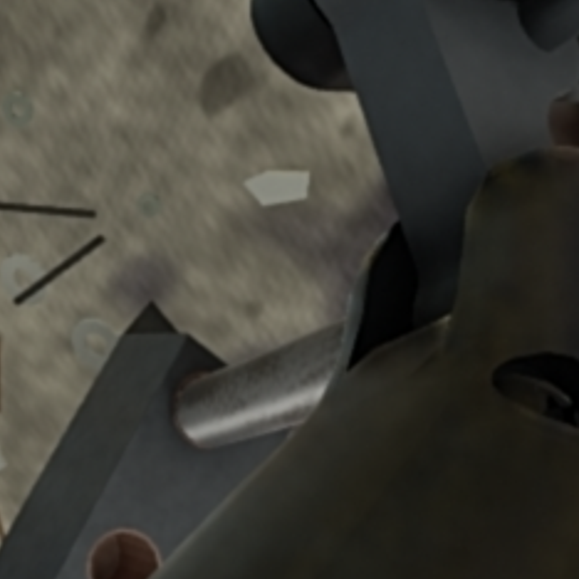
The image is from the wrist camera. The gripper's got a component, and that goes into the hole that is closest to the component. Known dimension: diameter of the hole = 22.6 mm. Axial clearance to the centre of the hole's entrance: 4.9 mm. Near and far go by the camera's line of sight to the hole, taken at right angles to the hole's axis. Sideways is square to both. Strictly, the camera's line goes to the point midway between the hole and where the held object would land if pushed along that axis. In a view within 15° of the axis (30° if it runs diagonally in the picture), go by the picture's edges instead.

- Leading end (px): x=205, y=413
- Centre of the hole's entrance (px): x=206, y=409
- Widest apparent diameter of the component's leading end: 67 px
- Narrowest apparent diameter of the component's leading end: 56 px
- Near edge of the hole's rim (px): x=175, y=407
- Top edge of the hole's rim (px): x=207, y=374
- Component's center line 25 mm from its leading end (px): x=246, y=400
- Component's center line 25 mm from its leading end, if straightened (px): x=253, y=417
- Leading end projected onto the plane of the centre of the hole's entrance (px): x=196, y=413
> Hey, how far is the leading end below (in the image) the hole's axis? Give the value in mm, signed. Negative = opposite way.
1.3
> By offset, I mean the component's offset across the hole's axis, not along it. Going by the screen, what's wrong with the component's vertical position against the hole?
It's low
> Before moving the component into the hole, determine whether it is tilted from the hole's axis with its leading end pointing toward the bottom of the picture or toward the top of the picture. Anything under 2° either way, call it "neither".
Down
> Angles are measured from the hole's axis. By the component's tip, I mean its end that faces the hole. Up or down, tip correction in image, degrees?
Up 11.4°
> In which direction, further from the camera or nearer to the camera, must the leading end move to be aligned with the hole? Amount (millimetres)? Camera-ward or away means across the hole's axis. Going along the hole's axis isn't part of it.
3.5 mm further
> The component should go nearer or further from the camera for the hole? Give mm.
Further, 3.5 mm.
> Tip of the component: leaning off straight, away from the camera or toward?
Away
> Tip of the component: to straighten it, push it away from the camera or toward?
Toward
